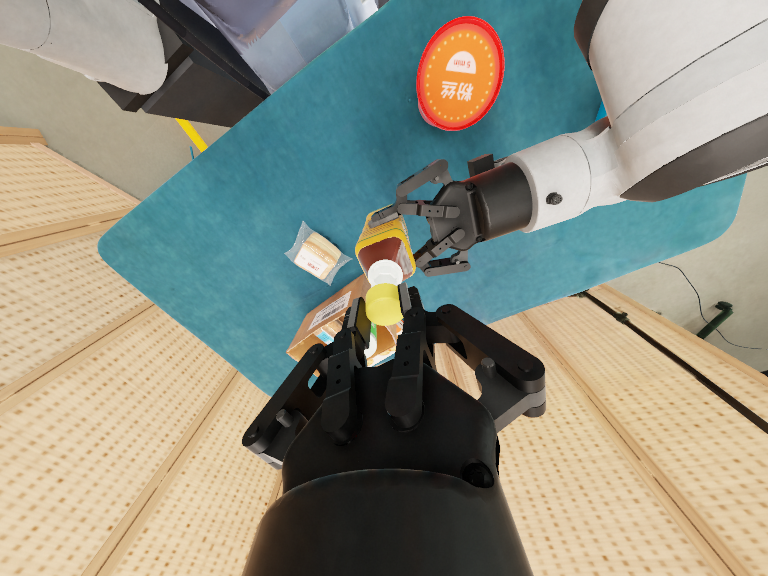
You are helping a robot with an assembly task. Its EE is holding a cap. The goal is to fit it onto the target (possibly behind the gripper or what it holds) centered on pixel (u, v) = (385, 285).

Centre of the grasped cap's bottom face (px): (384, 297)
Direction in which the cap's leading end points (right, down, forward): [-0.05, -0.64, 0.77]
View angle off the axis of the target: 30°
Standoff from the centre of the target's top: 17 mm
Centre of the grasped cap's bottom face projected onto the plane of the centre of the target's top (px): (385, 287)

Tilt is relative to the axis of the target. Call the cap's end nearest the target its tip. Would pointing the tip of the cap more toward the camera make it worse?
Yes

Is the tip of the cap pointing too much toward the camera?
Yes

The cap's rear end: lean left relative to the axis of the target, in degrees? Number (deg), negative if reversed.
-4

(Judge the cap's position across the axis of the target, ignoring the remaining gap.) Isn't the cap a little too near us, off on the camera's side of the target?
No

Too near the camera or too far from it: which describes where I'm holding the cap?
Too far from it.
